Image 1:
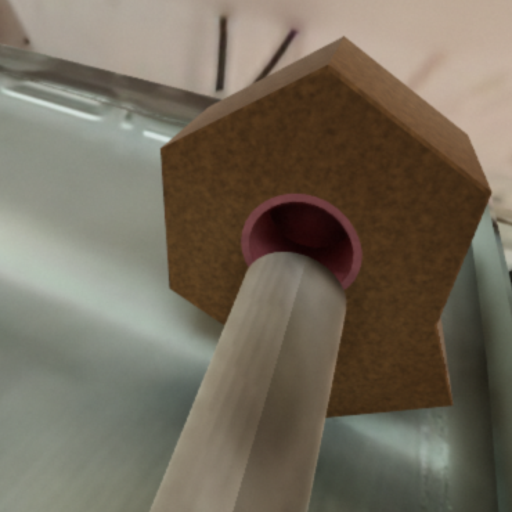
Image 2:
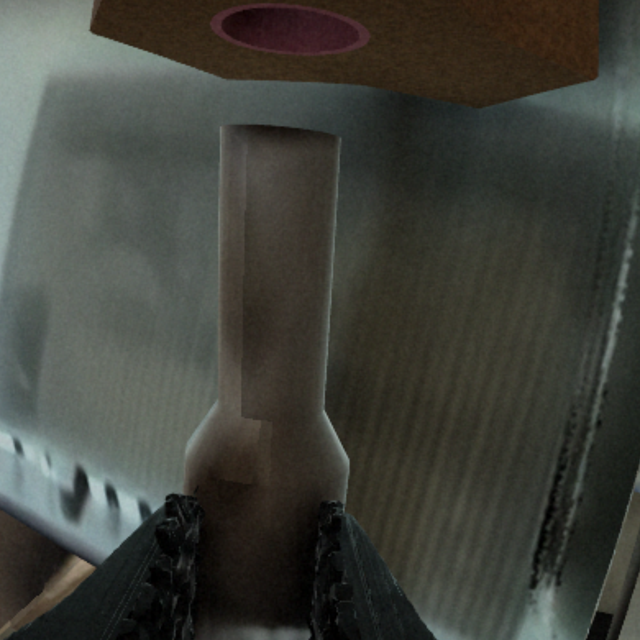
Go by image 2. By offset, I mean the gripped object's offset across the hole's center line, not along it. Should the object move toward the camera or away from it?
away
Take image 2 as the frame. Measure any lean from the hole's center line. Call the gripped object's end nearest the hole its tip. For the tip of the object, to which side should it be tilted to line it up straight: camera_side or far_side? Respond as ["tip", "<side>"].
["tip", "far_side"]
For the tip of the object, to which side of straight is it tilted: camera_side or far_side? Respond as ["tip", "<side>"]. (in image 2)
["tip", "camera_side"]
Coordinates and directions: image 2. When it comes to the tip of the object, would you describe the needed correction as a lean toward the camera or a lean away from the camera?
Away
